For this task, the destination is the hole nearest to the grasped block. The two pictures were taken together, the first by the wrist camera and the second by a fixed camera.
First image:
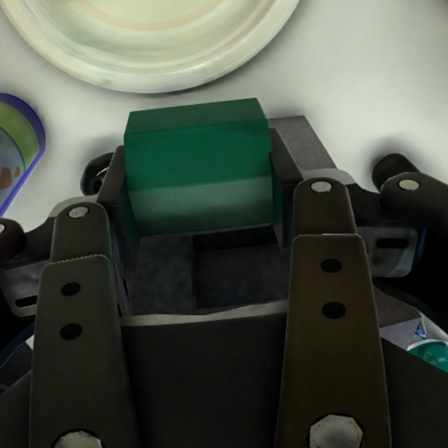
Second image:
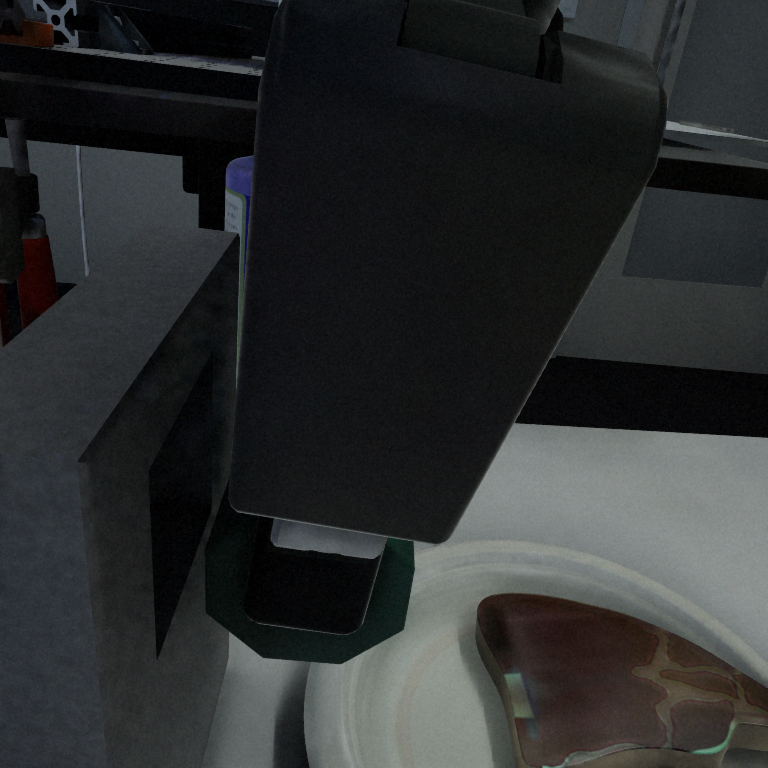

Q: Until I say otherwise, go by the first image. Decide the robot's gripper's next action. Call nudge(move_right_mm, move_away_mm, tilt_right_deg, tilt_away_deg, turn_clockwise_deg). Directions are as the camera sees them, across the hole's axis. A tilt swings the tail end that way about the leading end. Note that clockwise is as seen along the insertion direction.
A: nudge(15.1, -14.9, 0, 1, 1)
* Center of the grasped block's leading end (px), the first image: (206, 218)
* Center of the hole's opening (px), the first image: (256, 254)
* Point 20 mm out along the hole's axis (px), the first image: (254, 203)
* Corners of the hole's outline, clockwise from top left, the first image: (190, 222), (304, 208), (336, 290), (191, 309)
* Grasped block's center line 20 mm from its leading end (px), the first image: (200, 168)
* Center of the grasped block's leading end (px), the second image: (226, 514)
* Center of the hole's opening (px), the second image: (186, 494)
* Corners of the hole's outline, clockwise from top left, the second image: (213, 349), (211, 509), (156, 662), (148, 471)
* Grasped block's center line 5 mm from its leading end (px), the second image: (250, 516)
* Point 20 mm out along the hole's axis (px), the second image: (297, 505)
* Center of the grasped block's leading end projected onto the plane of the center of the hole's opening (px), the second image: (205, 512)
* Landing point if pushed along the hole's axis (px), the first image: (207, 227)
